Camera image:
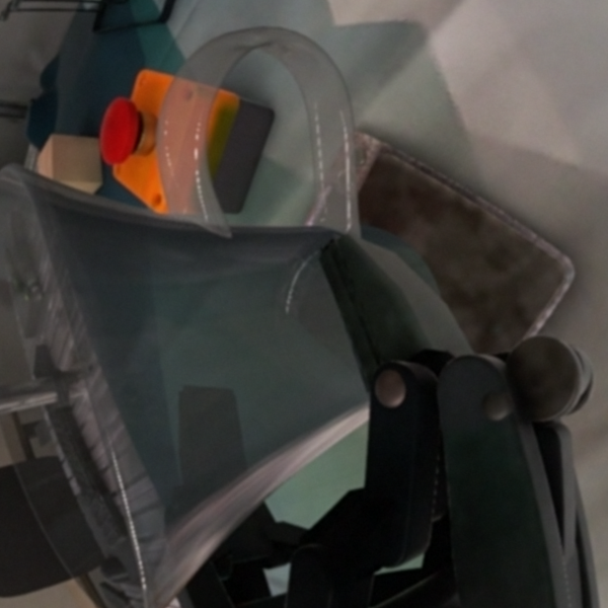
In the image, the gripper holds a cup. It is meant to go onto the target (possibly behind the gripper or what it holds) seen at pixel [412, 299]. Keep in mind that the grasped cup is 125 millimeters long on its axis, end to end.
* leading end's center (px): [359, 315]
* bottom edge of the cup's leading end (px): [383, 398]
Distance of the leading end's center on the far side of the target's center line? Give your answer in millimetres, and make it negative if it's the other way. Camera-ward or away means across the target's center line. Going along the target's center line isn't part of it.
+11.8
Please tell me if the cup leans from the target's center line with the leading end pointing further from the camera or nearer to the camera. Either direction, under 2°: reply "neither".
neither
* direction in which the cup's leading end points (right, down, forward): [0.65, -0.10, 0.76]
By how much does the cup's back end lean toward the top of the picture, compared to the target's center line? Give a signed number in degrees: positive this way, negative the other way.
-1
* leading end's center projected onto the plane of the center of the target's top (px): [390, 305]
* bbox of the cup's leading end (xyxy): [290, 226, 444, 399]
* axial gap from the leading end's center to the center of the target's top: 28.7 mm
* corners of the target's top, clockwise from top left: [378, 147], [573, 271], [433, 449], [292, 318]
